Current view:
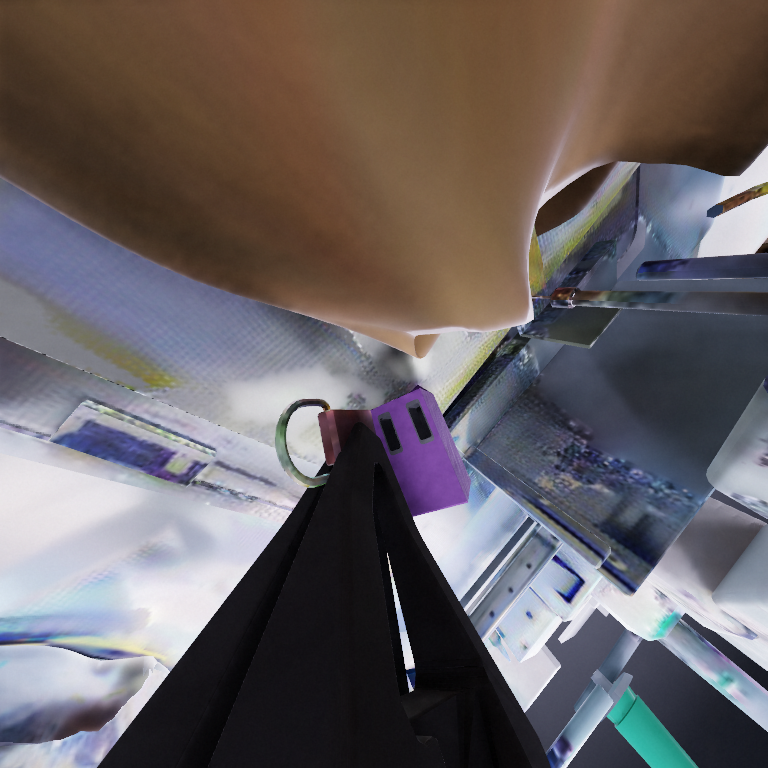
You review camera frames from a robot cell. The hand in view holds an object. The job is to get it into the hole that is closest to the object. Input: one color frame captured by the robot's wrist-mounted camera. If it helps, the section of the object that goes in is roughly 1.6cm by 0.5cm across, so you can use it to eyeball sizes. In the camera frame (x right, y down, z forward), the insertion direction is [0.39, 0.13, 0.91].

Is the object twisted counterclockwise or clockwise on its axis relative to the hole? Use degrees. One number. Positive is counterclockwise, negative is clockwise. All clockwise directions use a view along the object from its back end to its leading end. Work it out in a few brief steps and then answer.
Across its leading end, its midline runs from [366, 410] to [375, 449]
Matched to the hole, that would run from [364, 411] to [377, 448]
So it's rolled about 7° clockwise
Answer: -7
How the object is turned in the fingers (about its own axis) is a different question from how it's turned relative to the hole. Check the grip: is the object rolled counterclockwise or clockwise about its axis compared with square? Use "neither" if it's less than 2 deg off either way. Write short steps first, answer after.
Across its leading end, its midline runs from [366, 410] to [375, 449]
Square in the fingers, that would run from [364, 411] to [377, 448]
So it's rolled about 7° clockwise
Answer: clockwise
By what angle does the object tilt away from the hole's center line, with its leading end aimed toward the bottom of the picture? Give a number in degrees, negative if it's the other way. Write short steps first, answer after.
Leading end at [370, 429]
30 mm back along its center line: [324, 438]
If it were straight, that would be at [324, 435]
The difference has a component of 2.6 px toward the bottom of the picture
At about 3.52 px/mm, that's 2.6 / 3.52 = 0.7 mm
Its back end leans asin(0.7 / 30) = 1° that way, so its leading end points toward the top of the picture
Answer: -1
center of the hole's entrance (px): [389, 433]
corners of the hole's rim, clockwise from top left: [379, 419], [389, 414], [401, 447], [390, 451]
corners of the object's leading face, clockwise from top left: [361, 412], [371, 408], [380, 447], [369, 450]
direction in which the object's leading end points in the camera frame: [0.39, 0.10, 0.92]
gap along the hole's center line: 21.3 mm
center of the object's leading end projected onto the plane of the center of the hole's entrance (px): [389, 427]
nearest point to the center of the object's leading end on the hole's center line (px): [370, 436]
